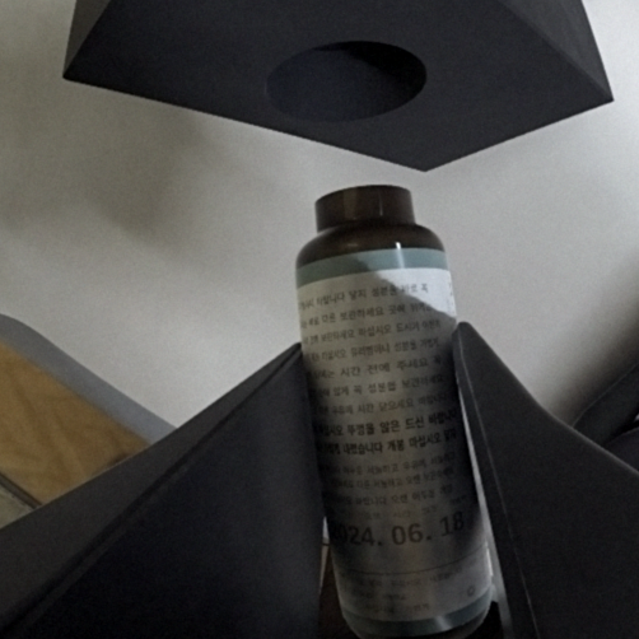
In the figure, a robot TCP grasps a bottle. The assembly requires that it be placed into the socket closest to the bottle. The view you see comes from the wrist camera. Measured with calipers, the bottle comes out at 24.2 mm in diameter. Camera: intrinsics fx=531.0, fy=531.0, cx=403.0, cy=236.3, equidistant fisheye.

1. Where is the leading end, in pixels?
(363, 201)
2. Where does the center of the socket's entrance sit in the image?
(346, 86)
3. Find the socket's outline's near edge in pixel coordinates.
(341, 41)
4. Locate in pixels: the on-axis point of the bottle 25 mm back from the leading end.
(382, 356)
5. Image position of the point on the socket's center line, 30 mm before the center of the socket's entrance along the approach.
(364, 250)
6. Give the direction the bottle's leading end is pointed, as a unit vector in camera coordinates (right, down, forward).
[-0.13, -0.97, 0.22]
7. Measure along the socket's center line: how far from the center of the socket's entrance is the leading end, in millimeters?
22.3 mm
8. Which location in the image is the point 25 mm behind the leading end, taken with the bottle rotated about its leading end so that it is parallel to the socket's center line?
(382, 356)
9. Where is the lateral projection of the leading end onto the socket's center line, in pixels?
(359, 205)
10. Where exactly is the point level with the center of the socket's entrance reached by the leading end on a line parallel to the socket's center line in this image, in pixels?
(349, 81)
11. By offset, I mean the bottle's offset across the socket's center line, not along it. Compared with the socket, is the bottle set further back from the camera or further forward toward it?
Further forward
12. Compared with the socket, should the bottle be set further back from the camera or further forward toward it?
Further back
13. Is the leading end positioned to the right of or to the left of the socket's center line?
Right
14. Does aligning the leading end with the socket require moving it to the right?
No
